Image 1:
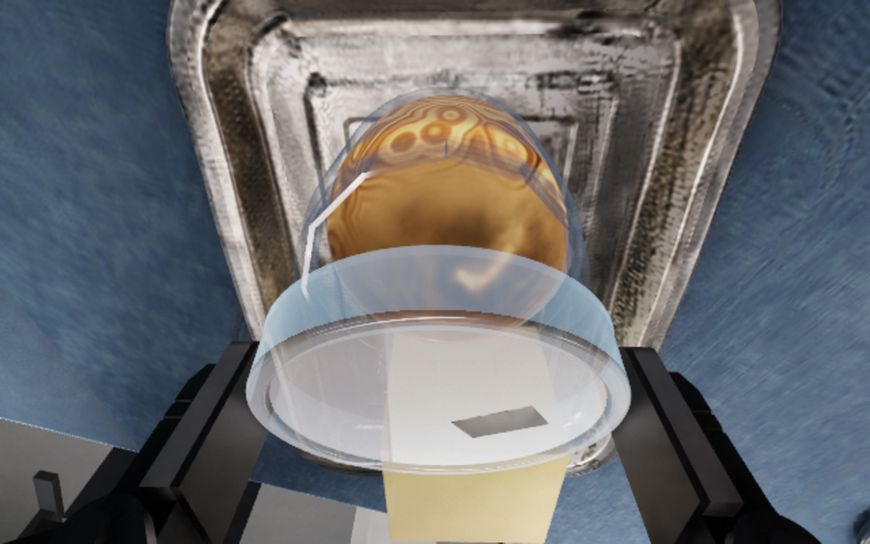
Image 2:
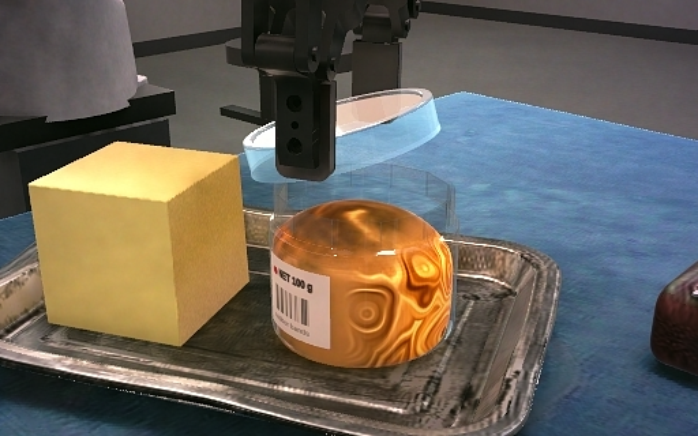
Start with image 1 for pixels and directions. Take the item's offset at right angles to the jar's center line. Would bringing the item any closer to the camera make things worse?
No
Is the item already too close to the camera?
No
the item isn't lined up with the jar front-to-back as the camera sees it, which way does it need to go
forward, toward the camera
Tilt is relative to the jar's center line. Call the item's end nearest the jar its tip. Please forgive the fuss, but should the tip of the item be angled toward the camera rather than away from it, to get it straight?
No
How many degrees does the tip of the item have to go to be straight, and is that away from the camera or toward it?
15°, away from the camera
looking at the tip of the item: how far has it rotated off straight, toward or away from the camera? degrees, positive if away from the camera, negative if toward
-15°
